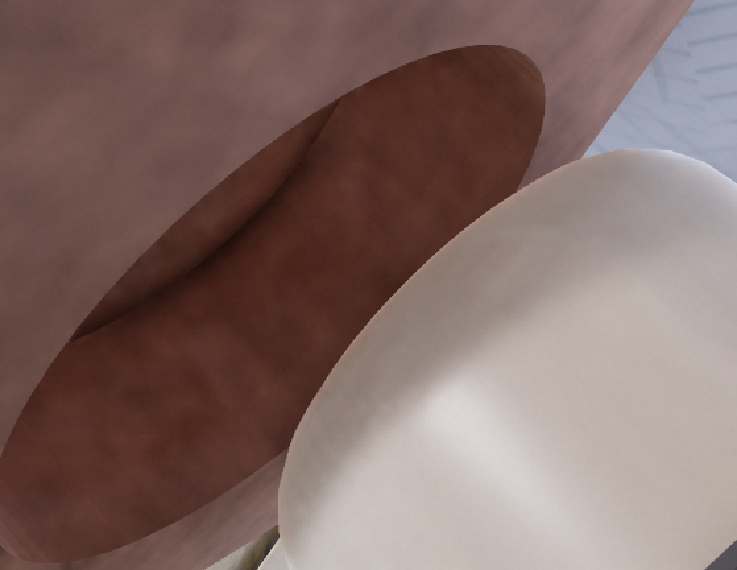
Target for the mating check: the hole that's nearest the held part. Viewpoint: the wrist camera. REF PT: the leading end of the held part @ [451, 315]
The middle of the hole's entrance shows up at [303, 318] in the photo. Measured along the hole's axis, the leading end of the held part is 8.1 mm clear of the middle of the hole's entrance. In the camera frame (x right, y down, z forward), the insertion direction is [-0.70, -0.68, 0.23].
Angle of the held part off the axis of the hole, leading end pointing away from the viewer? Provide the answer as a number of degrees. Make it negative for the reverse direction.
+1

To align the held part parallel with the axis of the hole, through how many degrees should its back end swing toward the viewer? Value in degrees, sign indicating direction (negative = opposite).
-1

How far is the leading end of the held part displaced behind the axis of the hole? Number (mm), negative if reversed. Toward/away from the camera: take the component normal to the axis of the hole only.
+17.2

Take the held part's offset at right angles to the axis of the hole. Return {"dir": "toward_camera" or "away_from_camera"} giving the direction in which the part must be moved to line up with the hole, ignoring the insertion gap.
{"dir": "toward_camera"}
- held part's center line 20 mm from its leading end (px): [555, 420]
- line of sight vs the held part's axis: 75°
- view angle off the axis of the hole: 71°
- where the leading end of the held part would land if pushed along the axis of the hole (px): [410, 274]
